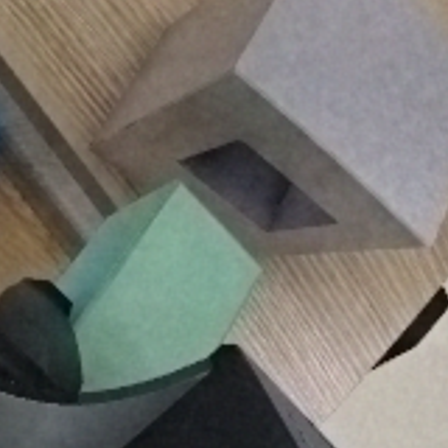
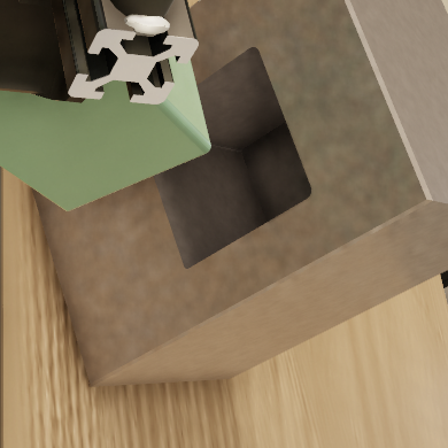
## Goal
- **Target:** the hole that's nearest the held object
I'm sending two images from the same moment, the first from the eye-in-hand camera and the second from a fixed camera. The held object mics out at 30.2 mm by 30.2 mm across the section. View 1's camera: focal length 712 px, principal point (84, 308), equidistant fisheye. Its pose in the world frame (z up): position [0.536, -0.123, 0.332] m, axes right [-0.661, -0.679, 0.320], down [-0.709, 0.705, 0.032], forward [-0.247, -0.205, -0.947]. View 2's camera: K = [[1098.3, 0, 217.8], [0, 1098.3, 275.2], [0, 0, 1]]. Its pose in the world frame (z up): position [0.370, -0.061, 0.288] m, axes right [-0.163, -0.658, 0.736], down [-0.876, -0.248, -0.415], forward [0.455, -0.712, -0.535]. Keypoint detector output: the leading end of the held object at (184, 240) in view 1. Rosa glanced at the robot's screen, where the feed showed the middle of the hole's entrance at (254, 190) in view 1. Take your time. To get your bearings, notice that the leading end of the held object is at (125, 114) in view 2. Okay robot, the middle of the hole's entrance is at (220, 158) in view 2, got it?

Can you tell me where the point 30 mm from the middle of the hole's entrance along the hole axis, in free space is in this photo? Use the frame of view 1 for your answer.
(197, 293)
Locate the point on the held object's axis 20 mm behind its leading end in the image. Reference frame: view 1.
(145, 300)
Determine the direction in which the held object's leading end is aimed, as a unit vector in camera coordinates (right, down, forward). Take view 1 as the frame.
[0.52, -0.72, 0.46]
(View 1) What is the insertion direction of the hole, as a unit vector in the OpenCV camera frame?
[0.51, -0.85, 0.14]
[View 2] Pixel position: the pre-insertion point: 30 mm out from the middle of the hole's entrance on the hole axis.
(115, 137)
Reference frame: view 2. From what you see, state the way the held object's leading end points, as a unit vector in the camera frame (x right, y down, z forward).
[0.40, 0.31, 0.86]
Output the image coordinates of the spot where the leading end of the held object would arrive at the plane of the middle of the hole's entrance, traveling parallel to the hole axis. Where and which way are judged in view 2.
(194, 130)
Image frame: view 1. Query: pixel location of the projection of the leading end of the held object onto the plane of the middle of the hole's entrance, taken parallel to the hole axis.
(223, 172)
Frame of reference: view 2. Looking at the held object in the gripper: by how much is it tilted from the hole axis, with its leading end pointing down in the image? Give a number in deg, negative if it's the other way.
18
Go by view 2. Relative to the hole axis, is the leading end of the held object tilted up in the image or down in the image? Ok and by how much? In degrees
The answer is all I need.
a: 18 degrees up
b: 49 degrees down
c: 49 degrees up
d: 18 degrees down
d
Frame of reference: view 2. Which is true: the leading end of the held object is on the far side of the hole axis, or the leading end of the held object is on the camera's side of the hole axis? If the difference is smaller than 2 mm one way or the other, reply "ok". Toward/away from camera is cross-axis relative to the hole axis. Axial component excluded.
far side
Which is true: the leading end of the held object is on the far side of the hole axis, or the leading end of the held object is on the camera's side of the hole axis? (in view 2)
far side
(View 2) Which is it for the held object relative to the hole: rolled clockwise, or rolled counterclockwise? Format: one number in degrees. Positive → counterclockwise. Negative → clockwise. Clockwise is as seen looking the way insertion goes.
-2
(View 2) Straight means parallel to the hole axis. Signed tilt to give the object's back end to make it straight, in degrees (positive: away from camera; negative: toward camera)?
+8°
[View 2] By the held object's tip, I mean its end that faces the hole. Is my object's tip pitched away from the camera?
Yes.
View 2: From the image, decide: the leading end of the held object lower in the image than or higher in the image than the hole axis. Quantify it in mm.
4.3 mm higher
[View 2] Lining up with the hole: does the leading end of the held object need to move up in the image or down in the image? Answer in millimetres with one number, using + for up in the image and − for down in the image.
-4.3
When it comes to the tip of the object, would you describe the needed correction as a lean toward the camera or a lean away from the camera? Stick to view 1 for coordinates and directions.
Toward
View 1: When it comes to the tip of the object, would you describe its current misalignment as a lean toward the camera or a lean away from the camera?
Away
